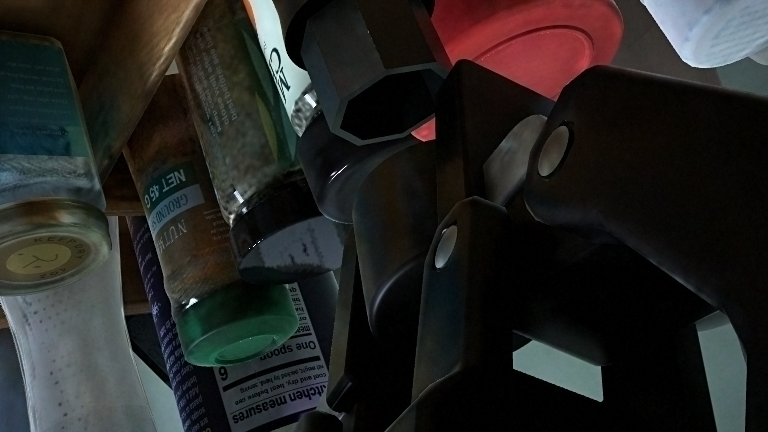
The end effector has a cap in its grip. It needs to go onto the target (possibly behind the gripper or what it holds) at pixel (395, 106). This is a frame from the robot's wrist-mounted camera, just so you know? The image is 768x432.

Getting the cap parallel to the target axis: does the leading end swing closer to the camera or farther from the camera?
Closer
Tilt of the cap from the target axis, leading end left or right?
Right
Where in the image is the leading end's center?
[438, 205]
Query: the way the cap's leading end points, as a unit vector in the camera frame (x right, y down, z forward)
[-0.16, -0.69, 0.71]
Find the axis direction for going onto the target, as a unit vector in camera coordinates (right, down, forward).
[-0.34, -0.85, 0.40]
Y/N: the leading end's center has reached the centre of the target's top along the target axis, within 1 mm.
No
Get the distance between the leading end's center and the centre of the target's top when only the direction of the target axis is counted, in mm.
18.4
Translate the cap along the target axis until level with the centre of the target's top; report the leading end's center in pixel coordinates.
[395, 106]
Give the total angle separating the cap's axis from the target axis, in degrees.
23
